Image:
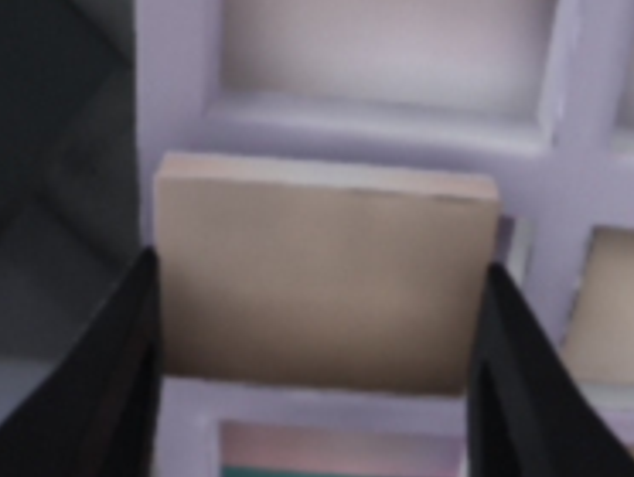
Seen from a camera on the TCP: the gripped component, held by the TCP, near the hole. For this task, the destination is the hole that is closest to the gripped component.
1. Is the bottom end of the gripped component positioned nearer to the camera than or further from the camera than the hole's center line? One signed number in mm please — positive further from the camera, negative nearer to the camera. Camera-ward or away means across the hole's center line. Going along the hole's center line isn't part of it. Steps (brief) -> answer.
Leading end at [321, 264], hole at [361, 306]
Gap along the axis ≈ 3.9 mm
Pushed straight in, it lands at [322, 253]
Its miss has a component of 51.2 px nearer to the camera
Scale that way ≈ 4.8 px/mm
Offset = 51.2 / 4.8 = 10.7 mm
Answer: -10.7
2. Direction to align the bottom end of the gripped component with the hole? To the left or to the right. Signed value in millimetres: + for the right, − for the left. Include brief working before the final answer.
Leading end at [321, 264], hole at [361, 306]
Gap along the axis ≈ 3.9 mm
Pushed straight in, it lands at [322, 253]
Its miss has a component of 40.7 px to the left
Scale that way ≈ 5.7 px/mm
Offset = 40.7 / 5.7 = 7.1 mm
Answer: 7.1
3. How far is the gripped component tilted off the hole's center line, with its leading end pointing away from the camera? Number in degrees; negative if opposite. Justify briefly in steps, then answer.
If it were straight, the gripped component would be seen about 32° from end-on
It's seen about 29° from end-on
Its tail end leans 32 - 29 = 3° nearer to the camera, so its leading end points further from the camera
Answer: 3
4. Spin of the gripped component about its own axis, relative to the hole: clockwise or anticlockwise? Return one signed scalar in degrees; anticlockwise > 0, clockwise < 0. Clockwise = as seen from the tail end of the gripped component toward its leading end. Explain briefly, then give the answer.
Across its leading end, its midline runs from [168, 254] to [475, 276]
Matched to the hole, that would run from [168, 253] to [475, 277]
So it's rolled about 0°
Answer: 0
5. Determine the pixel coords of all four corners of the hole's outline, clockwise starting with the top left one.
[203, 191], [538, 219], [494, 403], [206, 381]
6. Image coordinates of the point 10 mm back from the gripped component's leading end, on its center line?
[319, 295]
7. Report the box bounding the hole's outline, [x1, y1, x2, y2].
[203, 191, 538, 403]
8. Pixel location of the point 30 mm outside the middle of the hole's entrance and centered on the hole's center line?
[360, 418]
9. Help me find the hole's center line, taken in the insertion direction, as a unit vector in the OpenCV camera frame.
[0.00, -0.55, 0.83]
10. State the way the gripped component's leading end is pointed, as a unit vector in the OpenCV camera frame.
[-0.01, -0.51, 0.86]
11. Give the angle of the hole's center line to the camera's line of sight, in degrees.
34
